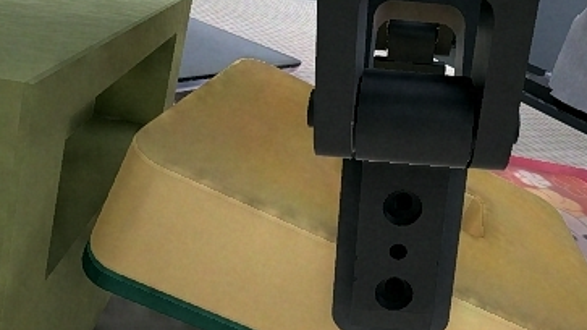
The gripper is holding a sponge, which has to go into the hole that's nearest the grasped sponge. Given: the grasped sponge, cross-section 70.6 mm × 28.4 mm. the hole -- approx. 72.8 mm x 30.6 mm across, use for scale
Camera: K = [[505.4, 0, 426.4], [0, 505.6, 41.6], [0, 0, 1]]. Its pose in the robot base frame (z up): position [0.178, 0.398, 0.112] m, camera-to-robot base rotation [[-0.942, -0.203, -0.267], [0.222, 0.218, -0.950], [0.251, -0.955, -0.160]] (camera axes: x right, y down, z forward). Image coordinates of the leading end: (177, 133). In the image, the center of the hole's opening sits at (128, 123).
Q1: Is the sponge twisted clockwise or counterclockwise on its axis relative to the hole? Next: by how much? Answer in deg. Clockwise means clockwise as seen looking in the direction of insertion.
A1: counterclockwise, 3°
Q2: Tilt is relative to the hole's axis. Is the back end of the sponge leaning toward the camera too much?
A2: Yes
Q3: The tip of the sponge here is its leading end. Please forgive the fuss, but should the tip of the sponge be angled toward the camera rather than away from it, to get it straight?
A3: Yes
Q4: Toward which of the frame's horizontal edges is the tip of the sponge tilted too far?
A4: Toward the top edge
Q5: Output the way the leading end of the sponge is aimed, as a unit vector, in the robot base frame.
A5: [0.96, -0.18, 0.23]
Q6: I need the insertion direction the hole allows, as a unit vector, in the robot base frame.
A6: [1.00, 0.00, 0.00]
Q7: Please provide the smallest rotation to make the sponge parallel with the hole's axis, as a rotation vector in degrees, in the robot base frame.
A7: [0, 13, 10]
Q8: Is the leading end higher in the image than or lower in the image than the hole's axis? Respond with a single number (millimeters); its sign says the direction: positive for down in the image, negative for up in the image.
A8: 0.7
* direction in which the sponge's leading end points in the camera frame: [-0.88, -0.45, -0.12]
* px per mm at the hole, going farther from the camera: 1.0
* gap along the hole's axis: 10.7 mm
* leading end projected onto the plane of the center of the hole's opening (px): (128, 126)
